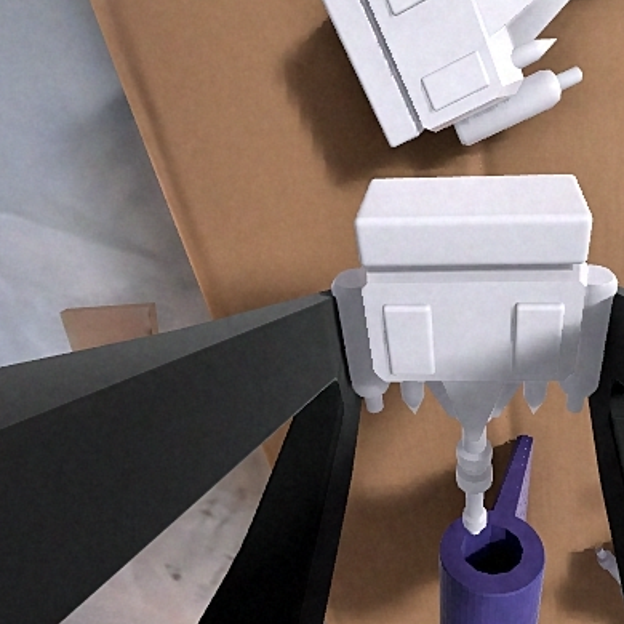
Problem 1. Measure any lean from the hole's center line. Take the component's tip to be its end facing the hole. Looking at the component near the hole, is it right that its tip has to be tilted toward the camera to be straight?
Yes

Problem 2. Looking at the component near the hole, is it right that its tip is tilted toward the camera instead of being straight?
No

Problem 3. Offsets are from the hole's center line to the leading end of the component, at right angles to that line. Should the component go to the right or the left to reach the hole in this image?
The right
